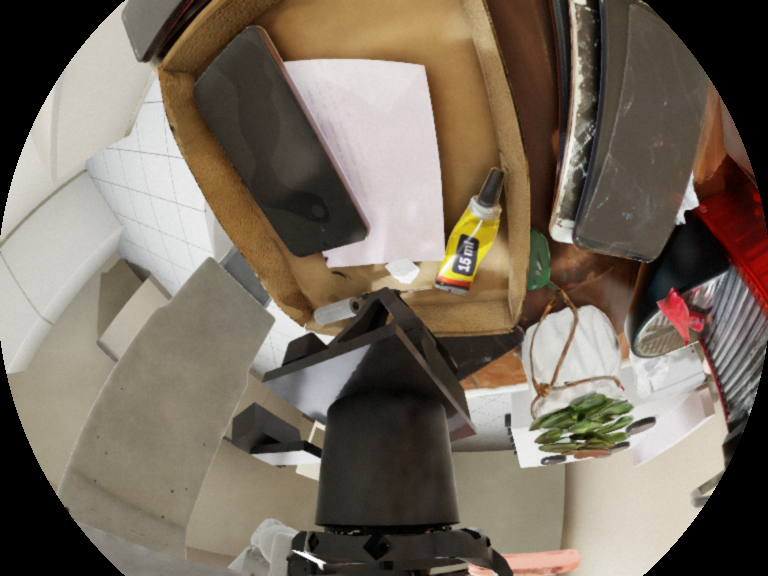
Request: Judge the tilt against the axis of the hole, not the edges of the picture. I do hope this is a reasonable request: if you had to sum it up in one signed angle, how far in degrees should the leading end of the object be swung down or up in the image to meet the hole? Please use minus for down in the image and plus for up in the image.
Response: -8°

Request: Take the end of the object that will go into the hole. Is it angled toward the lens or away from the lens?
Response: Away from the lens

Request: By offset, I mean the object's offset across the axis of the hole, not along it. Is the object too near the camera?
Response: No

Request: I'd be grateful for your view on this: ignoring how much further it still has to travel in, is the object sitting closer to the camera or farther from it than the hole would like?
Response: farther

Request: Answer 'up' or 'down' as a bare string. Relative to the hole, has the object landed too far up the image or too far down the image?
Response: up
